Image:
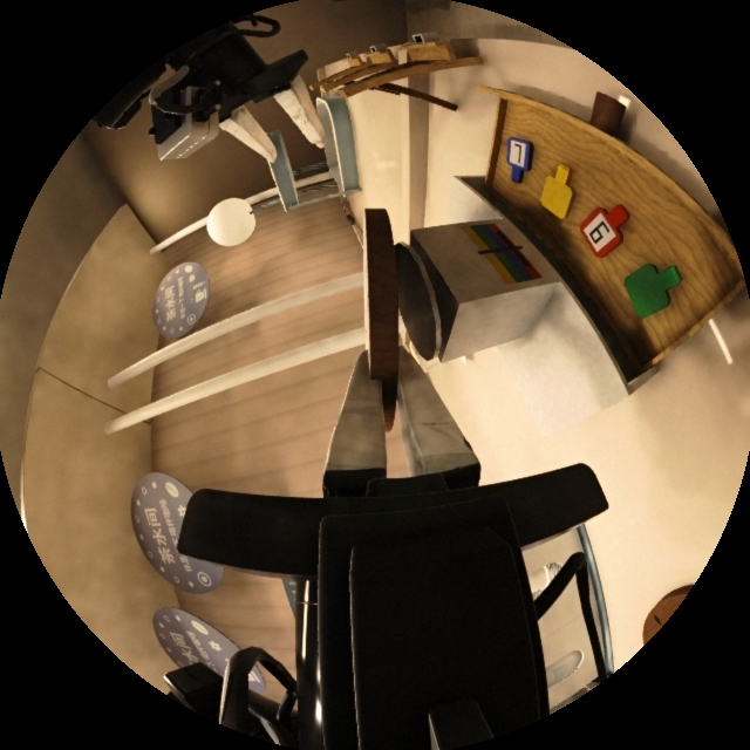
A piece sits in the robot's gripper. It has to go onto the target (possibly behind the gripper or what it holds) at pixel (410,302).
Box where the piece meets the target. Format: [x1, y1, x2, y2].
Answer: [260, 160, 600, 500]
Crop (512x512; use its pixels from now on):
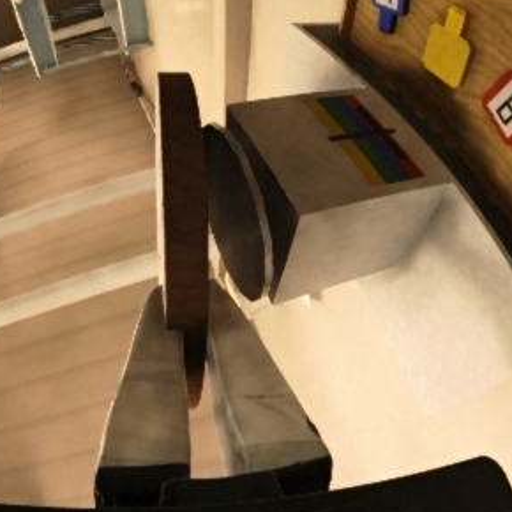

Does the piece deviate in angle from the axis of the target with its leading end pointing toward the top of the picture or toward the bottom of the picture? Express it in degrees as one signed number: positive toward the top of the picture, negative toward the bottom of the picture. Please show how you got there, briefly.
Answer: Leading end at (186, 240)
10 mm back along its center line: (161, 241)
If it were straight, that would be at (162, 247)
The difference has a component of 6.1 px toward the top of the picture
At about 2.42 px/mm, that's 6.1 / 2.42 = 2.5 mm
Its rear end leans asin(2.5 / 10) = 14° that way, so its leading end points toward the bottom of the picture
Answer: -14

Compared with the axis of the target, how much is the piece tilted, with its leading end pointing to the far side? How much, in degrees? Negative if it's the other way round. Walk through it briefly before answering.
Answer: If it were straight, the piece would be seen about 82° from end-on
It's seen about 85° from end-on
Its rear end leans 85 - 82 = 3° to the far side, so its leading end points to the near side
Answer: -3

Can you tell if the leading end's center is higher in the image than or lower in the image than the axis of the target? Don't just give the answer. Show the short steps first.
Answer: Leading end at (186, 240), target at (226, 213)
Gap along the axis ≈ 19.2 mm
Pushed straight on, it lands at (229, 228)
Its miss has a component of 15.0 px toward the bottom of the picture
Scale that way ≈ 2.38 px/mm
Offset = 15.0 / 2.38 = 6.3 mm
Answer: Lower

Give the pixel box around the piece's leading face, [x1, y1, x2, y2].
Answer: [176, 72, 209, 409]

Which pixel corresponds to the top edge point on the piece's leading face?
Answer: (181, 85)

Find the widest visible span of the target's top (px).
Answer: 184 px

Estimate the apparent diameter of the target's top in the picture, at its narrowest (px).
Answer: 49 px

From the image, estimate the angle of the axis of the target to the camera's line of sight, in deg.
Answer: 75°

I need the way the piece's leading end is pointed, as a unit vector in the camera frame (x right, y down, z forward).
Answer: [1.00, -0.03, 0.04]

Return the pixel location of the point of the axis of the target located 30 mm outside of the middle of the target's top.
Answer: (157, 233)
